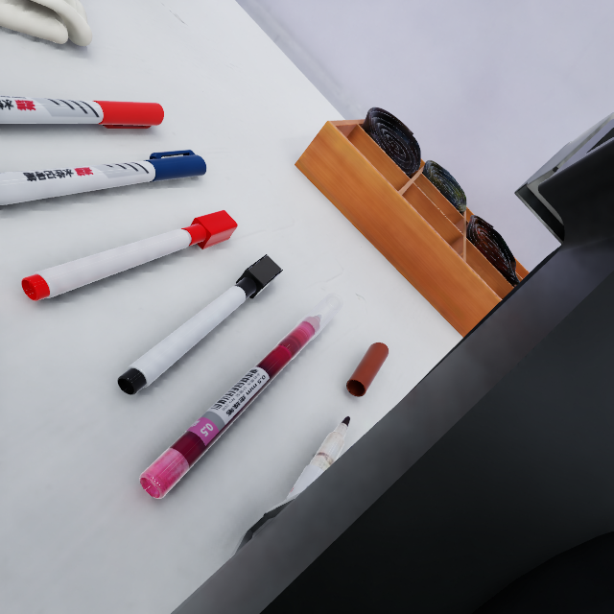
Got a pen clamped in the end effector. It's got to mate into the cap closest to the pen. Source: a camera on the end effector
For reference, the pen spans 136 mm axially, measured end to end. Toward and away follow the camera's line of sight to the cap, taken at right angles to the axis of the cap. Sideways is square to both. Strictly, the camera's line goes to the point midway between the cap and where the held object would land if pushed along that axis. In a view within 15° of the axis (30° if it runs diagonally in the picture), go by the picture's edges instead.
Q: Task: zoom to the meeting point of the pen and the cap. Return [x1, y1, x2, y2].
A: [290, 370, 400, 480]
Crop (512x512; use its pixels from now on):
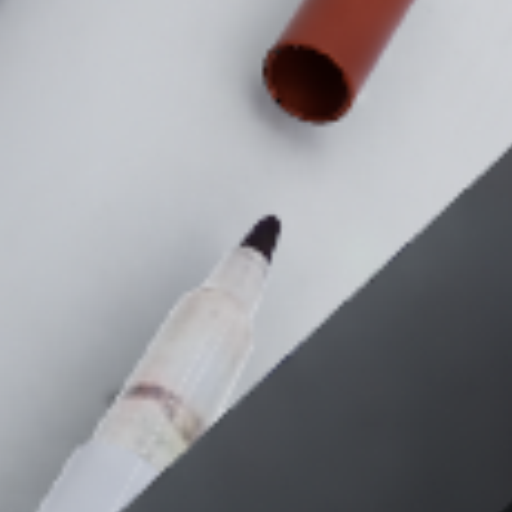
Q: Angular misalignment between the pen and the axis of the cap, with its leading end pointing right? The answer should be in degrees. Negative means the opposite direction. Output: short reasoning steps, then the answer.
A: Leading end at (274, 218)
30 mm back along its center line: (153, 432)
If it were straight, that would be at (151, 430)
The difference has a component of 2.6 px right
At about 11.78 px/mm, that's 2.6 / 11.78 = 0.2 mm
Its back end leans asin(0.2 / 30) = 0° that way
=> 0
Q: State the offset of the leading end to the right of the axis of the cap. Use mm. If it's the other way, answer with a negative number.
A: 4.3
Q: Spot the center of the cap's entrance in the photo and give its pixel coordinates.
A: (307, 83)
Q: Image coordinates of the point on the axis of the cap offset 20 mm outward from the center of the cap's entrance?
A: (240, 192)
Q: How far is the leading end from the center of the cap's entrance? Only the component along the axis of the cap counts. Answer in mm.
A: 19.3 mm
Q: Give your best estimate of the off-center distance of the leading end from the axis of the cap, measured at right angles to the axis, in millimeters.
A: 4.4 mm
